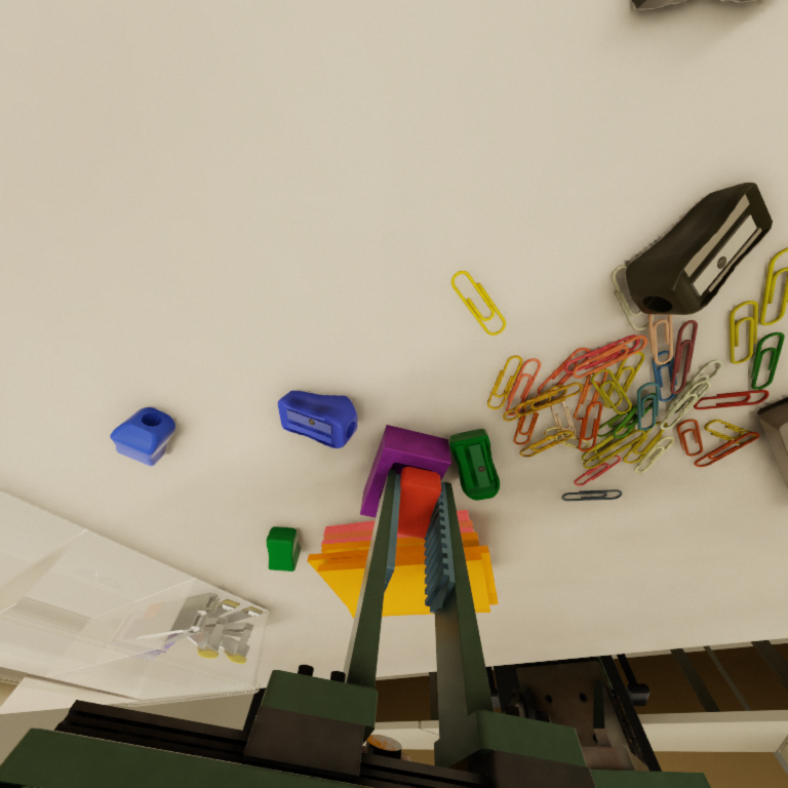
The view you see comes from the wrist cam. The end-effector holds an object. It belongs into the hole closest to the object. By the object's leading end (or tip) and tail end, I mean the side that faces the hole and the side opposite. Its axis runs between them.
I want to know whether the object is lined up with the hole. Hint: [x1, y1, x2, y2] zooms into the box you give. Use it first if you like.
[360, 430, 480, 550]
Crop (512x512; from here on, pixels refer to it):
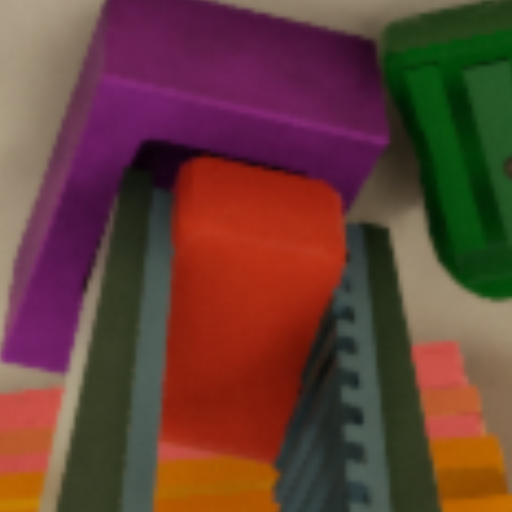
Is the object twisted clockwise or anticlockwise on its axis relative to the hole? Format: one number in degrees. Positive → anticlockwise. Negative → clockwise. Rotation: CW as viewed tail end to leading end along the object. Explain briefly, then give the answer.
Across its leading end, its midline runs from (149,249) to (302,281)
Matched to the hole, that would run from (150,246) to (300,283)
So it's rolled about 3° anticlockwise
Answer: +3
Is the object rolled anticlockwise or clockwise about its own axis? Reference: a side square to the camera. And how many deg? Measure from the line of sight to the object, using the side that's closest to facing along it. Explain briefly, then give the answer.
Across its leading end, its midline runs from (149,249) to (302,281)
Square to the camera, that would run from (147,262) to (305,268)
So it's rolled about 14° clockwise
Answer: Clockwise, 14°
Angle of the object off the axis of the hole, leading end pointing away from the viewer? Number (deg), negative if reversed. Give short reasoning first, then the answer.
If it were straight, the object would be seen about 54° from end-on
It's seen about 50° from end-on
Its tail end leans 54 - 50 = 4° toward the viewer, so its leading end points away from the viewer
Answer: +4
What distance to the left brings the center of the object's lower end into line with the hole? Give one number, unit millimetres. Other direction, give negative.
+5.0
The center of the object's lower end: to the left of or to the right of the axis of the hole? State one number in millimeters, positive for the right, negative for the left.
+5.0
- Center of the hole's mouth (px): (185,249)
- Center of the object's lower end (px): (225,265)
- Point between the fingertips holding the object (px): (231,271)
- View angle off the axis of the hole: 53°
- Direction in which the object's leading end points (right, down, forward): [0.07, -0.52, 0.85]
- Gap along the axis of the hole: 2.0 mm
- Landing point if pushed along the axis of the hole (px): (225,251)
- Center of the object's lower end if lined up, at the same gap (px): (185,263)
